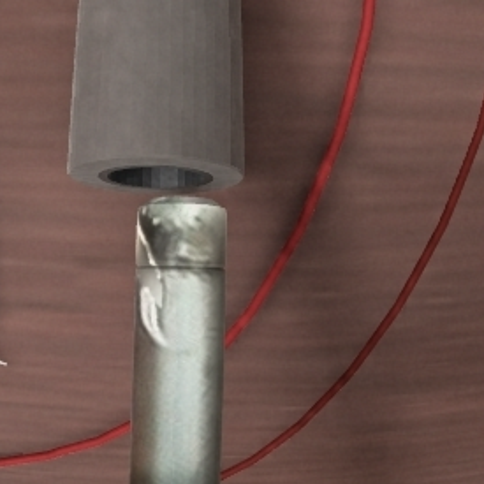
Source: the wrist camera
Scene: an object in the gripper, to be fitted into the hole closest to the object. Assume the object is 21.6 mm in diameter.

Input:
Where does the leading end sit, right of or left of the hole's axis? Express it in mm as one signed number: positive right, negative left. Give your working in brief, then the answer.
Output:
Leading end at x=182, y=200, hole at x=155, y=178
Gap along the axis ≈ 4.2 mm
Pushed straight in, it lands at x=182, y=183
Its miss has a component of 27.3 px right
Scale that way ≈ 4.18 px/mm
Offset = 27.3 / 4.18 = 6.5 mm
So: +6.5
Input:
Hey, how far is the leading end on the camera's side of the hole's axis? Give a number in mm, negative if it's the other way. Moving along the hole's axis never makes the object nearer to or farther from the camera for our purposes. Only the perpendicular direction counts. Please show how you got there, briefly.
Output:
Leading end at x=182, y=200, hole at x=155, y=178
Gap along the axis ≈ 4.2 mm
Pushed straight in, it lands at x=182, y=183
Its miss has a component of 5.2 px away from the camera
Scale that way ≈ 0.85 px/mm
Offset = 5.2 / 0.85 = 6.1 mm
So: -6.1
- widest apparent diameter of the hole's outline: 97 px
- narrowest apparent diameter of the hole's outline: 20 px
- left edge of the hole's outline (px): x=107, y=177
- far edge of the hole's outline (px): x=156, y=187
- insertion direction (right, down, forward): [0.02, -0.95, 0.30]
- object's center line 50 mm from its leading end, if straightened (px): x=178, y=407
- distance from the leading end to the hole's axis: 9.0 mm
